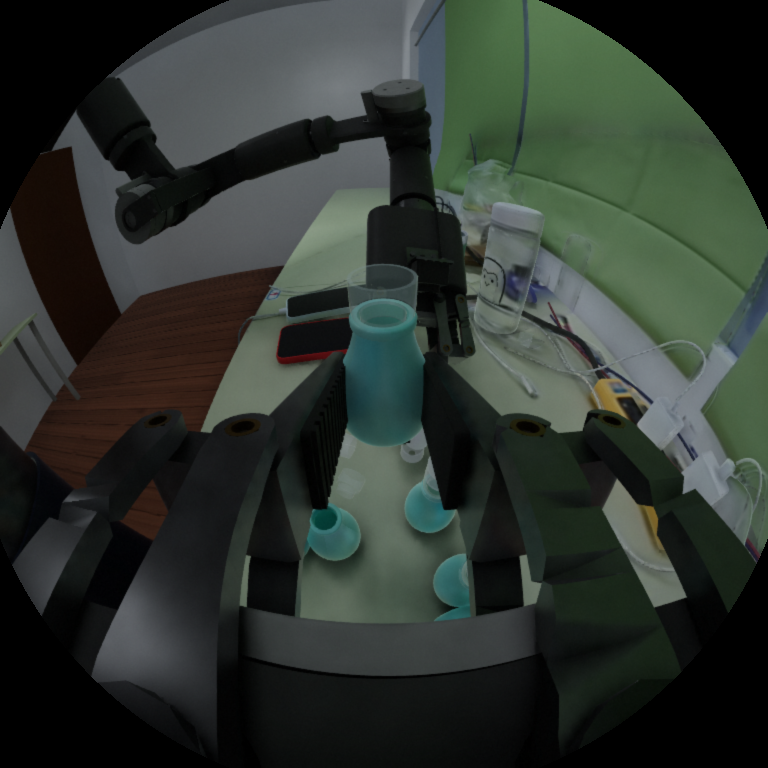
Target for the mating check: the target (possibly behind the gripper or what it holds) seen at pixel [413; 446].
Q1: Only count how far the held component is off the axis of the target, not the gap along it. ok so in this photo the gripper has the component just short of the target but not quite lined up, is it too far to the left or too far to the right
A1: too far to the right
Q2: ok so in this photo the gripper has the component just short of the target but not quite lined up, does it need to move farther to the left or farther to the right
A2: farther to the left
